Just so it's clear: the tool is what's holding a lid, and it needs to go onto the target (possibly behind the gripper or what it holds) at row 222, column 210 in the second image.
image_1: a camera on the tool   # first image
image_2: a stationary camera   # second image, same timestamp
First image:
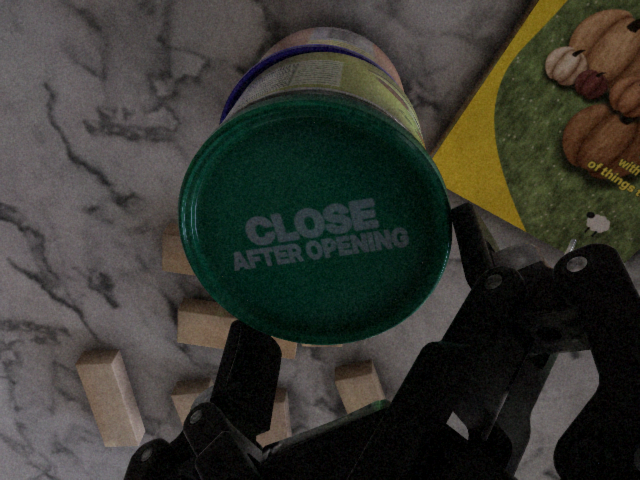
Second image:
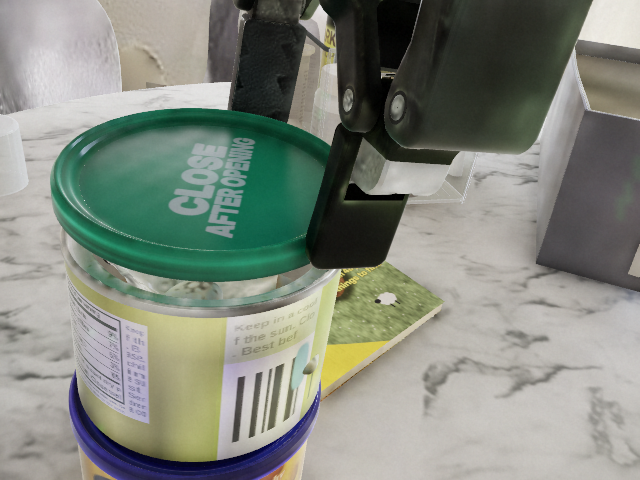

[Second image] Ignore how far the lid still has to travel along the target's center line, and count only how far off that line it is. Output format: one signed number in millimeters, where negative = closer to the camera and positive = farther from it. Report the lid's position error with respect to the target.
1.3

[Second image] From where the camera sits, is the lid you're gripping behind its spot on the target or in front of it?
Behind

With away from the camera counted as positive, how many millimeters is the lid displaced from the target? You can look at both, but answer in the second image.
1.3 mm

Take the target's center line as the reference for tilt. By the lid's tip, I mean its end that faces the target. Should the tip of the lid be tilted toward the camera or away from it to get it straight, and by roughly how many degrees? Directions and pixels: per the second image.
Toward the camera, 4°

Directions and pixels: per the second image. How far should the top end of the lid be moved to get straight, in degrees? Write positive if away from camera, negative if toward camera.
+4°
